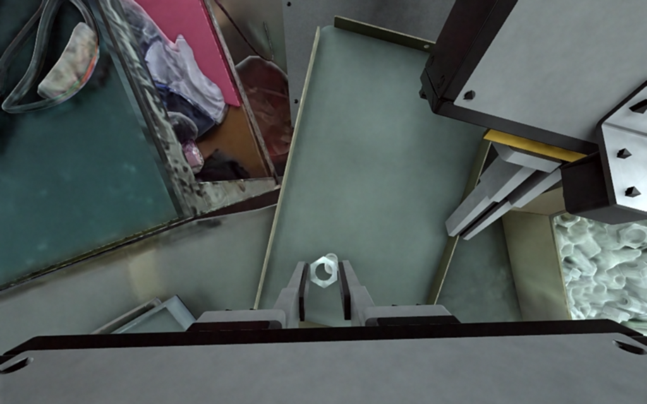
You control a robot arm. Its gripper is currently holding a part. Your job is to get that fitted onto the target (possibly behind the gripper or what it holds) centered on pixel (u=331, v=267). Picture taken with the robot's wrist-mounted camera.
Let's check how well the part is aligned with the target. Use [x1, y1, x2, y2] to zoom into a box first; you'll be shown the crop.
[280, 210, 380, 310]
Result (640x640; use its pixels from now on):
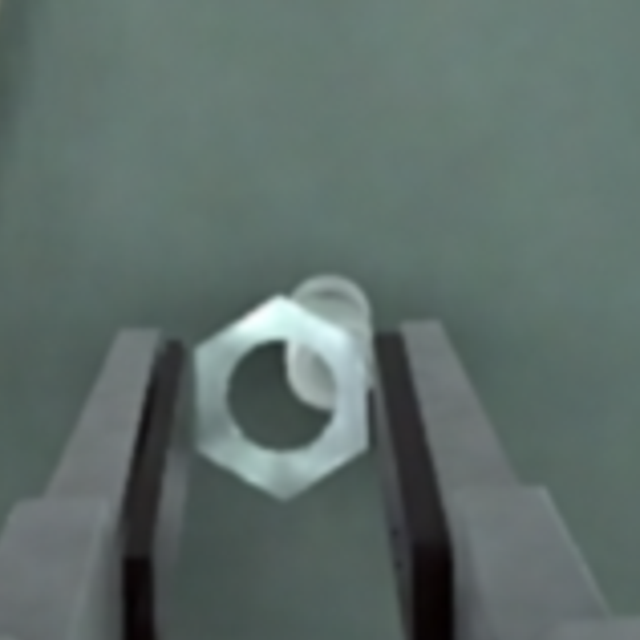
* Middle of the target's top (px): [332, 369]
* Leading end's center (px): [282, 394]
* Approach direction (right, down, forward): [0.00, -0.13, 0.99]
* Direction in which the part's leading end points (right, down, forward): [0.02, 0.21, 0.98]
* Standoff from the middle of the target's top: 28.5 mm
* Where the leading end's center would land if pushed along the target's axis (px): [281, 295]
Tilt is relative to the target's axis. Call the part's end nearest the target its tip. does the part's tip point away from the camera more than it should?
yes
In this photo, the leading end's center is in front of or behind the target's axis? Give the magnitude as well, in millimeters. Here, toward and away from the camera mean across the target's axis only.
In front, 9.8 mm
